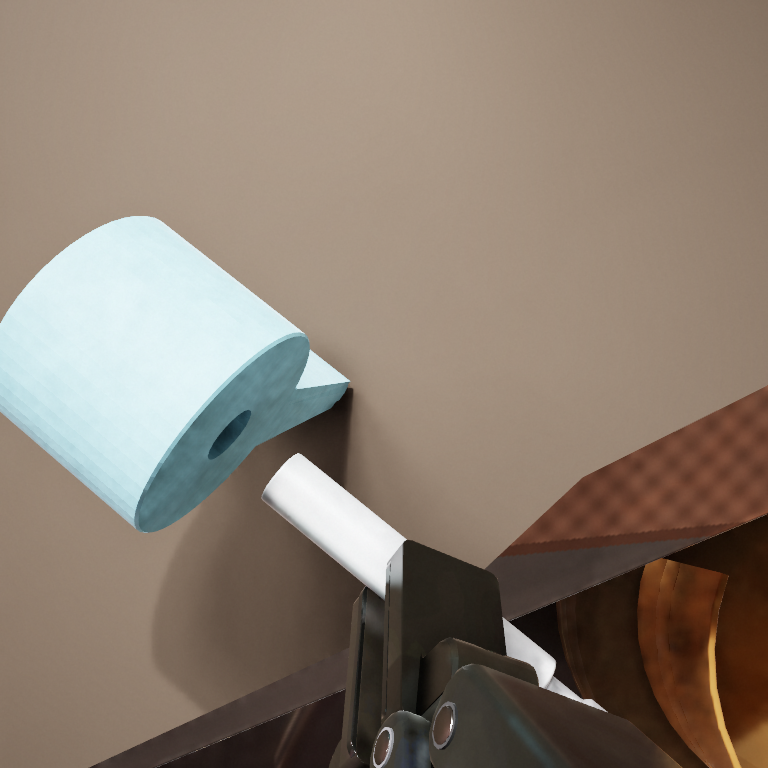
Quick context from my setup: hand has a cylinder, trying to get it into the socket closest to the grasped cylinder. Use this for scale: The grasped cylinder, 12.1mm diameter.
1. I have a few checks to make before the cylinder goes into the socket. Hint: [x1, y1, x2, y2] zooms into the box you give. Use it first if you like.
[140, 340, 390, 590]
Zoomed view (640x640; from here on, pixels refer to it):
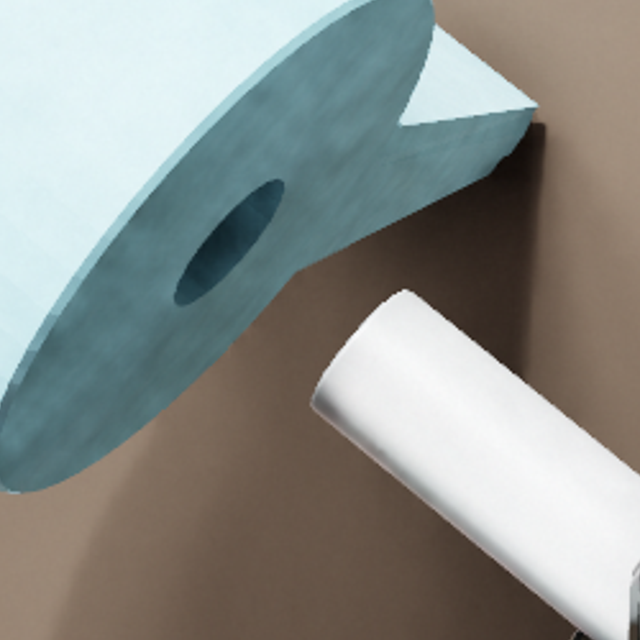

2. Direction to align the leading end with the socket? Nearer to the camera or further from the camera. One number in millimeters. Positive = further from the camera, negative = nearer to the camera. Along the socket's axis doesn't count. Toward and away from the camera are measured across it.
-3.4

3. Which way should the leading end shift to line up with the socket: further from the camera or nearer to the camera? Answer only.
Nearer
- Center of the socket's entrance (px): [230, 242]
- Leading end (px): [358, 346]
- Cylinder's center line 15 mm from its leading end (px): [502, 464]
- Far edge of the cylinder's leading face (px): [368, 354]
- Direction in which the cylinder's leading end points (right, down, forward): [-0.78, -0.61, 0.14]
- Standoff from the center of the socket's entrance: 12.8 mm
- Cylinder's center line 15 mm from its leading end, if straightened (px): [502, 465]
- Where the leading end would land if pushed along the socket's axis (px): [239, 248]
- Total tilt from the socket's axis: 0 deg
